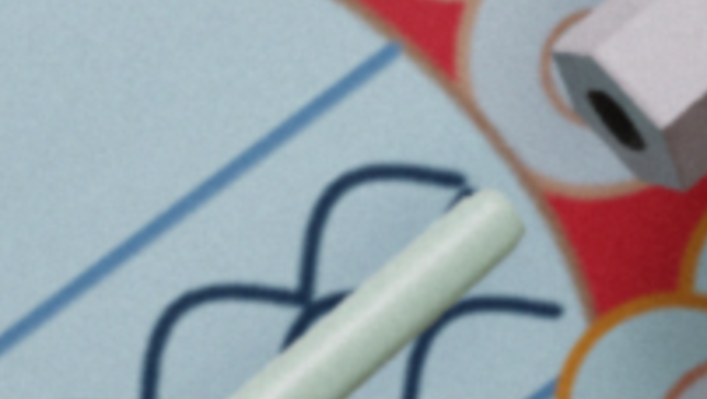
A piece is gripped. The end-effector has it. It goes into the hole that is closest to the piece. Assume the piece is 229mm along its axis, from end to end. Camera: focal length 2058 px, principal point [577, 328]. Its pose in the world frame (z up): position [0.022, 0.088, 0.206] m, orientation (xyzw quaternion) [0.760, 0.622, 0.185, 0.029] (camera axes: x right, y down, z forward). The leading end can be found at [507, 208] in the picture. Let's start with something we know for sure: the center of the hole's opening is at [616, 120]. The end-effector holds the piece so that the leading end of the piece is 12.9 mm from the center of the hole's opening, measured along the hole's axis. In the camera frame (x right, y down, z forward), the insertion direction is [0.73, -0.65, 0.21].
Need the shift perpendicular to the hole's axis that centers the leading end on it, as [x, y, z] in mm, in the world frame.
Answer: [0.3, 0.2, 0.2]
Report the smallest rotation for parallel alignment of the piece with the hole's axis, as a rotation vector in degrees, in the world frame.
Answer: [13, 7, 4]
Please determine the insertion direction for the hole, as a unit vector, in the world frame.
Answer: [-0.42, 0.88, -0.20]
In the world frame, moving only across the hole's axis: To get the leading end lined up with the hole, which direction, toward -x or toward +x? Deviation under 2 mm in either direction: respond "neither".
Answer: neither
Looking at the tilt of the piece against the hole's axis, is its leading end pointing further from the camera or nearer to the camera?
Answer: further
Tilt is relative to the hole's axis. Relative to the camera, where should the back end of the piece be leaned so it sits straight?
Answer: Away from the camera
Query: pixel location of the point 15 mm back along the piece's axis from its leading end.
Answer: [390, 310]
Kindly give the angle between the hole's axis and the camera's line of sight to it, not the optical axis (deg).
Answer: 73.1°
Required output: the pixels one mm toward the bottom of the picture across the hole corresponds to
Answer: 11.2
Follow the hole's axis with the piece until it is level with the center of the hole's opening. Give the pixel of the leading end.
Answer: [613, 117]
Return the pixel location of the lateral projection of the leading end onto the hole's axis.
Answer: [510, 211]
